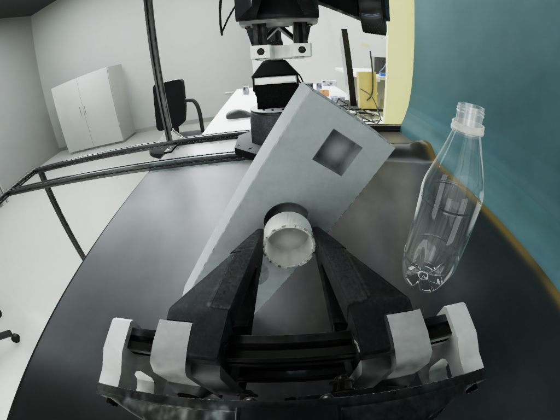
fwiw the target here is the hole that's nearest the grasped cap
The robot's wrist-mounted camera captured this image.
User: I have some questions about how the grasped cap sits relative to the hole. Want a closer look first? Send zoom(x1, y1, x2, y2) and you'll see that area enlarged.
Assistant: zoom(240, 170, 340, 270)
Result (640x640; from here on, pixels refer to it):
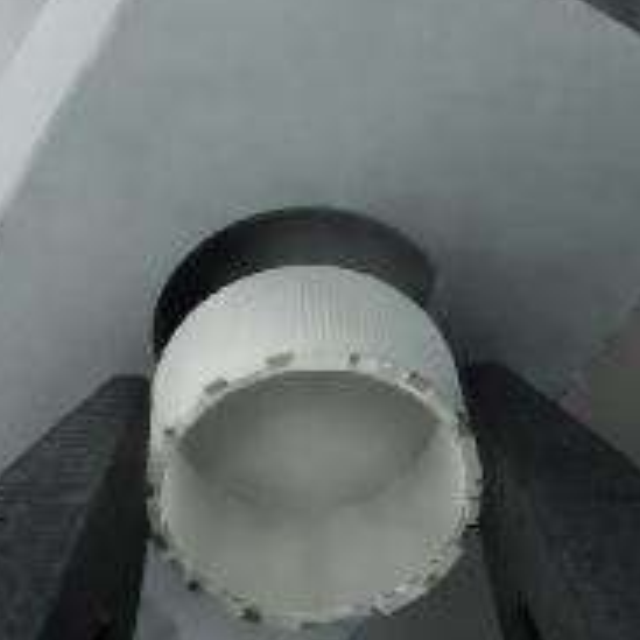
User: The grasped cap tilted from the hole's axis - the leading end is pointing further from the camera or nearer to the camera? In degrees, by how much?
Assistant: Further, 6 degrees
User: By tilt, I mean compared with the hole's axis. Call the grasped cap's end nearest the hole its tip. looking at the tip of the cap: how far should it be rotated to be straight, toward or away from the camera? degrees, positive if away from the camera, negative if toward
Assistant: -6°
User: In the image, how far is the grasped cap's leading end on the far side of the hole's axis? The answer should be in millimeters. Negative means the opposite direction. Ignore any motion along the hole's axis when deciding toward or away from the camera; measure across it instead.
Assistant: 0
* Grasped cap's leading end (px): [304, 391]
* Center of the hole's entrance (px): [302, 334]
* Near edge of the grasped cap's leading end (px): [289, 260]
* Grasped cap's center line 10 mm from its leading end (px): [310, 449]
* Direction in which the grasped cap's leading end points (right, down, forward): [-0.03, -0.47, 0.88]
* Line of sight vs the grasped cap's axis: 33 degrees
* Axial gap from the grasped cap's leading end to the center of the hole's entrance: 9 mm
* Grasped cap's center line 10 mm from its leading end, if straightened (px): [312, 457]
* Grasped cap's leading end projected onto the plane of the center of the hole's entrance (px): [298, 335]
